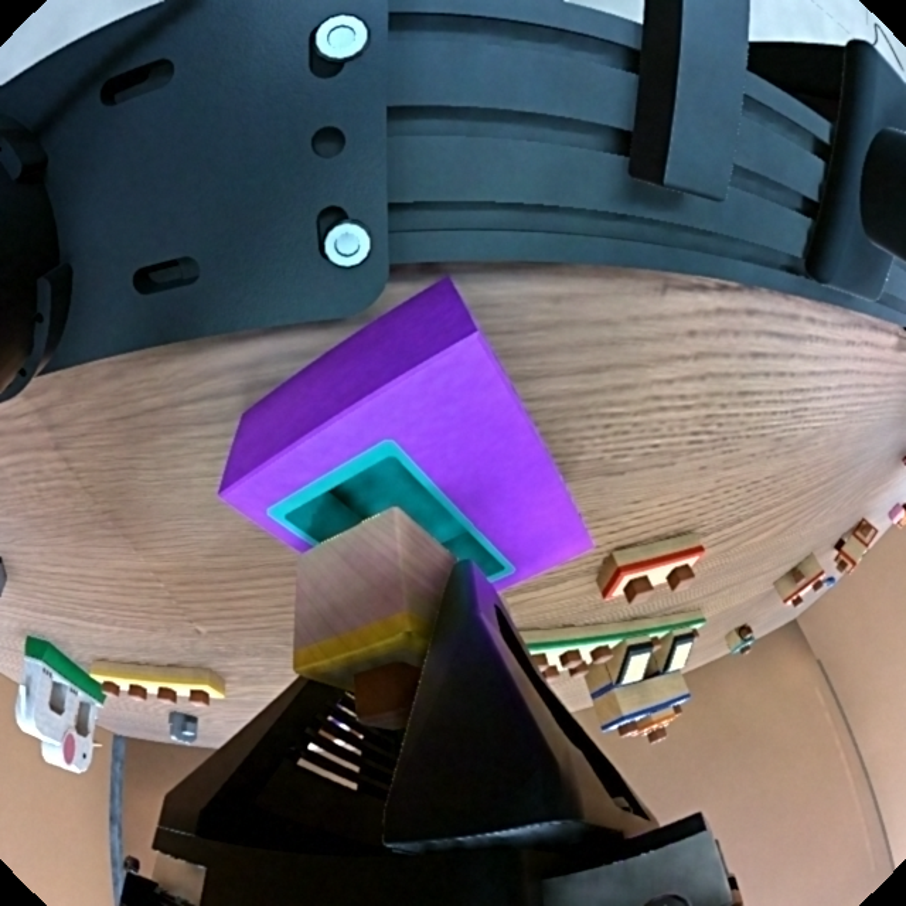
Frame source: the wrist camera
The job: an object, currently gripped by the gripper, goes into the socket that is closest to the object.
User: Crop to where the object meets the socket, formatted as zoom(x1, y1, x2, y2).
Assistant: zoom(150, 350, 600, 800)
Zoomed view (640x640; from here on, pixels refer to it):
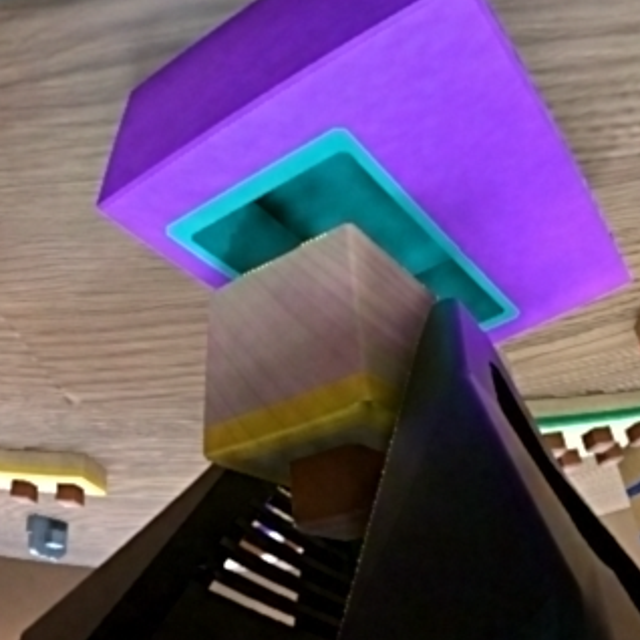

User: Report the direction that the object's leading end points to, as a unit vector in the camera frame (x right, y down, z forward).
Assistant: [-0.17, -0.66, 0.73]

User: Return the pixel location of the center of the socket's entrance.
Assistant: (367, 283)

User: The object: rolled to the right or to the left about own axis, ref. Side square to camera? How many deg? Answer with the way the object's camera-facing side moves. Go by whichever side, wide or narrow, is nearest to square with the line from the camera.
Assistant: 30 degrees left

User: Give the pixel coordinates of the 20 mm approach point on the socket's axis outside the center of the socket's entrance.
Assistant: (379, 368)

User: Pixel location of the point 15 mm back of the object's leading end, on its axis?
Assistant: (386, 397)

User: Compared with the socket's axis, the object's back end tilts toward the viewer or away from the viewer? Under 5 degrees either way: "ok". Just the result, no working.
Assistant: ok

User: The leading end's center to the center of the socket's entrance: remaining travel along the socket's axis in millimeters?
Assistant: 10.3 mm

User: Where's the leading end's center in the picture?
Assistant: (377, 330)

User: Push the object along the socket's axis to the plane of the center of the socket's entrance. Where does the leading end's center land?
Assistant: (371, 288)

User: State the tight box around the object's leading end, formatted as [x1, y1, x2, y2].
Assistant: [206, 215, 509, 399]

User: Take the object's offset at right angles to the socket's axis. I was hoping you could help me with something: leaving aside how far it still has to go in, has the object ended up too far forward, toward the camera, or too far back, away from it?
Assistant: back

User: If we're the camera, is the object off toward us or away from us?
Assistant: away from us

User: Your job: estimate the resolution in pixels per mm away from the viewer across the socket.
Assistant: 2.7

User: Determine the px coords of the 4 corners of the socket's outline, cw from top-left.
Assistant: (187, 237), (344, 148), (506, 311), (382, 363)

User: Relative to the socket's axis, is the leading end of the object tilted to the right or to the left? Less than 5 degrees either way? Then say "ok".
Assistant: ok
